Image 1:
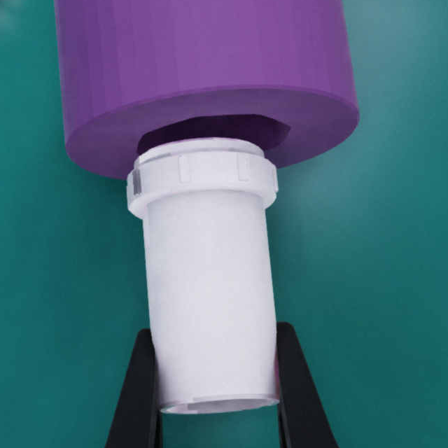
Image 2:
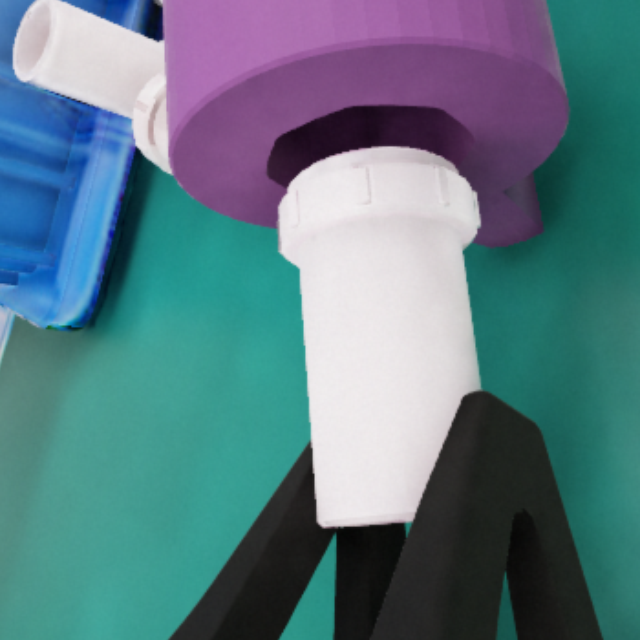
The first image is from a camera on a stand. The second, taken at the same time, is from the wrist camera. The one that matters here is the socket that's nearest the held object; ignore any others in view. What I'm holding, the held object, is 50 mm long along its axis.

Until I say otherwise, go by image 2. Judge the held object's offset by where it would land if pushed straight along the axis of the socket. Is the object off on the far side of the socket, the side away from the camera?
Yes
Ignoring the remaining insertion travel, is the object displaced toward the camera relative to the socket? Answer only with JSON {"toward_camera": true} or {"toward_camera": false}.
{"toward_camera": false}
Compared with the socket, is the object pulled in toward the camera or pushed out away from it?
Pushed out
